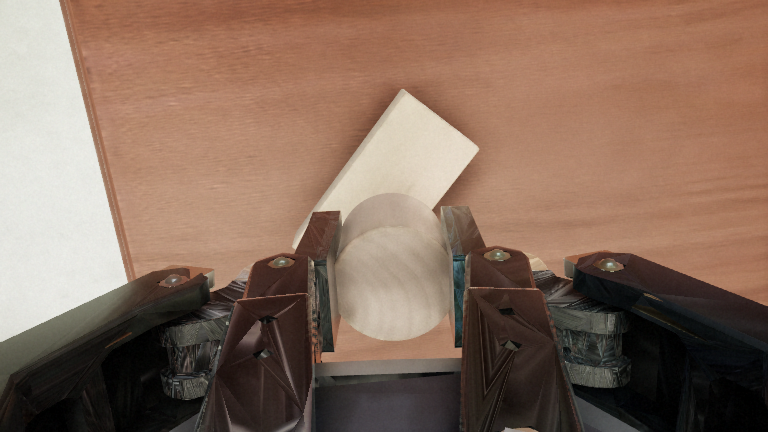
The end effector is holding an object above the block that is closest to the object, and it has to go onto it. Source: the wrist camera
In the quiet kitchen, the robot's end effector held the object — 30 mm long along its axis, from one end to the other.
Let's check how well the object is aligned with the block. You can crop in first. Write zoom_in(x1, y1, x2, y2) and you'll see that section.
zoom_in(110, 0, 520, 410)
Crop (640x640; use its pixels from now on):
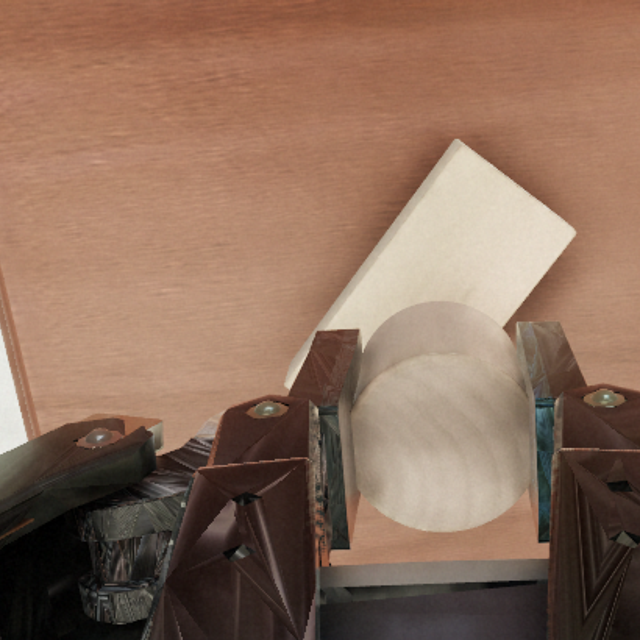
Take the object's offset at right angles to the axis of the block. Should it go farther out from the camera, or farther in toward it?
Farther in toward the camera, 6.0 mm.
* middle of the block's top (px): (428, 310)
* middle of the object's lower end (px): (439, 378)
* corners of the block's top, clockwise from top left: (462, 142), (579, 232), (398, 462), (282, 386)
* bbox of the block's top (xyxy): [282, 142, 579, 462]
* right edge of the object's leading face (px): (519, 361)
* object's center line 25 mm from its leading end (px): (440, 434)
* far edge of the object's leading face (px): (456, 450)
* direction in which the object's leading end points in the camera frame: [0.01, -0.29, 0.96]
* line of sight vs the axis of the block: 16 degrees
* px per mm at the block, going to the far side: 4.8
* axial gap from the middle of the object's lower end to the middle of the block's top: 22.1 mm
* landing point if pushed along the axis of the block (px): (431, 340)
